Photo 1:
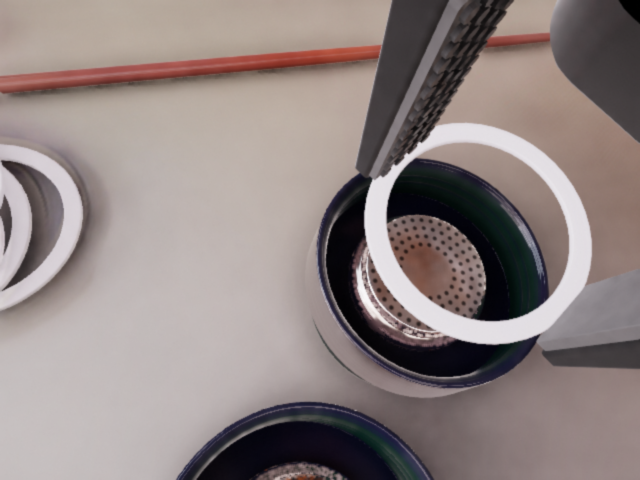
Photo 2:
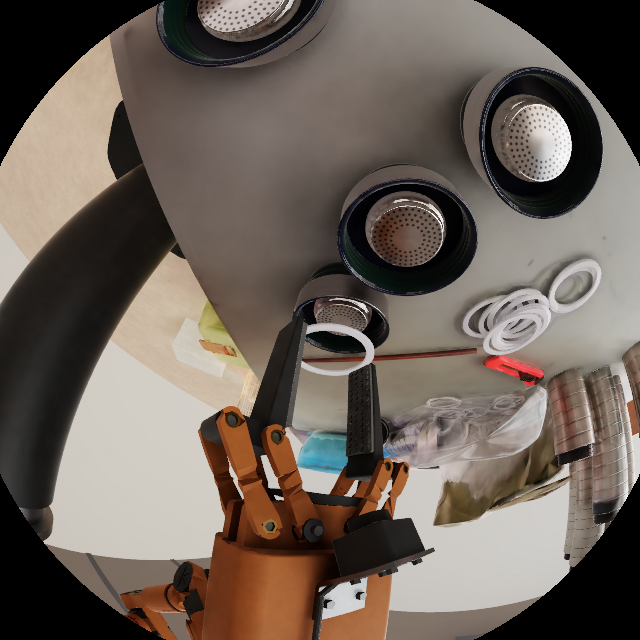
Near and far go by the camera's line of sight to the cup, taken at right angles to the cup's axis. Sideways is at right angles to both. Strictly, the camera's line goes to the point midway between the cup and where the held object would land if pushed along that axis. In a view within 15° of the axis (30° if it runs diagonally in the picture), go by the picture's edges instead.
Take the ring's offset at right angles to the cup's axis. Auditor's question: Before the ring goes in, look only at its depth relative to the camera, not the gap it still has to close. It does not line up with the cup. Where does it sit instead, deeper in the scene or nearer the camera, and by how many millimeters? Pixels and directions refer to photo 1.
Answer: Deeper in the scene, 5.9 mm
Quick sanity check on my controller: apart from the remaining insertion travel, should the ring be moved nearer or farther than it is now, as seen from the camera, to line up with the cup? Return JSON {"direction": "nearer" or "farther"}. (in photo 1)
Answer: {"direction": "nearer"}
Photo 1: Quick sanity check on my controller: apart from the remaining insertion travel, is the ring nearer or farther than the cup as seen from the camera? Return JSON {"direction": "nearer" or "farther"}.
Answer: {"direction": "farther"}
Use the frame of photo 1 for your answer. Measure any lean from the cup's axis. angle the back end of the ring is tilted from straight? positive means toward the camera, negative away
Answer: +7°
